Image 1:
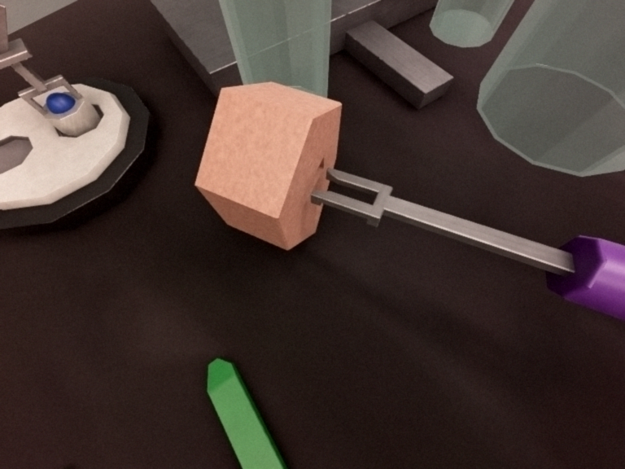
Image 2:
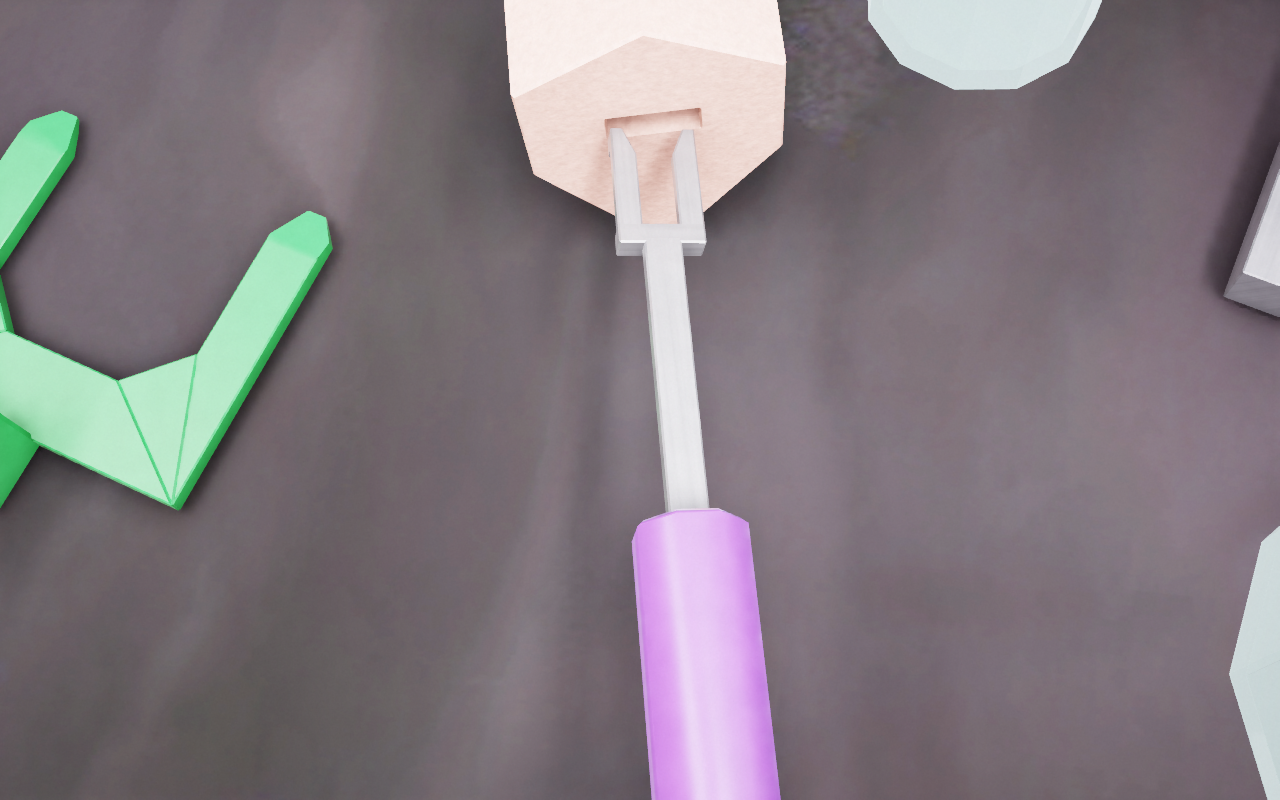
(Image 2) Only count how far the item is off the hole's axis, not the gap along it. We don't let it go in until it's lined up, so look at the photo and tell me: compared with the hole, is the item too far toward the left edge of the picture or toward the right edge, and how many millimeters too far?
Toward the left edge, 0.7 mm
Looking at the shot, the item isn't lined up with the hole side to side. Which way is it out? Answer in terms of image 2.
Left
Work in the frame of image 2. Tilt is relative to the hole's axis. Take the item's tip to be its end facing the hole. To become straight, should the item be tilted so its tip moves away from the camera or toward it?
It should be tilted so its tip moves toward the camera.
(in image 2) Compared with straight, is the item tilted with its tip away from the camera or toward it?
It's tilted with its tip away from the camera.
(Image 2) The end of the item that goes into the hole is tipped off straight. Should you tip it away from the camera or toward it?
toward
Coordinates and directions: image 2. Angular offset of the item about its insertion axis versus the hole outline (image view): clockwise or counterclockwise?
clockwise
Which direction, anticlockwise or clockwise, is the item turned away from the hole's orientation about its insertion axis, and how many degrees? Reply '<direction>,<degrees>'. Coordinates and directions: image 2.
clockwise,12
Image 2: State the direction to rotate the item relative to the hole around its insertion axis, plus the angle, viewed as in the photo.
counterclockwise, 12°
